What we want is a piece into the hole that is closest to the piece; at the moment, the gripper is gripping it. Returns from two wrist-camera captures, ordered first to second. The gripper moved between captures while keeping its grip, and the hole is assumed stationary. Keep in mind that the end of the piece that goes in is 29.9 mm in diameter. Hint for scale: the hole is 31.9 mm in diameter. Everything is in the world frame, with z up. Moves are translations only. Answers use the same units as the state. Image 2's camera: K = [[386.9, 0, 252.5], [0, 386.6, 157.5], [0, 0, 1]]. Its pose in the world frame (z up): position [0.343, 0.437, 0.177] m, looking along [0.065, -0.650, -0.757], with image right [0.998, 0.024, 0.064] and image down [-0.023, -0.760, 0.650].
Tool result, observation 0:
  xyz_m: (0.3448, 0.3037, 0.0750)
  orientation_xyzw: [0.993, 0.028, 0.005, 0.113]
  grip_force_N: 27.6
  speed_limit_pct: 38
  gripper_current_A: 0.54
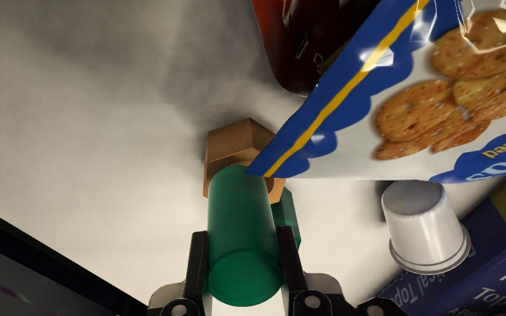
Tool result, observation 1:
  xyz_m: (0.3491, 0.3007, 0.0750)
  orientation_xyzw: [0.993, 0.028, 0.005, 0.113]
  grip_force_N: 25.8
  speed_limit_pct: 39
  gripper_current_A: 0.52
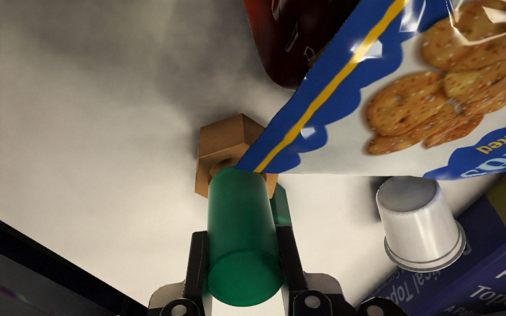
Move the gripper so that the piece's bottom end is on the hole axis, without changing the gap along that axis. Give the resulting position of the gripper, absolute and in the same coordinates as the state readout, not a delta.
(0.3493, 0.2970, 0.0750)
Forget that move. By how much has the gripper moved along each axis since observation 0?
(0.0043, -0.0030, 0.0000)
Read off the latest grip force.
25.8 N
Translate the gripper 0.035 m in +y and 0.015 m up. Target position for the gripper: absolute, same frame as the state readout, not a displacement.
(0.3491, 0.3357, 0.0900)
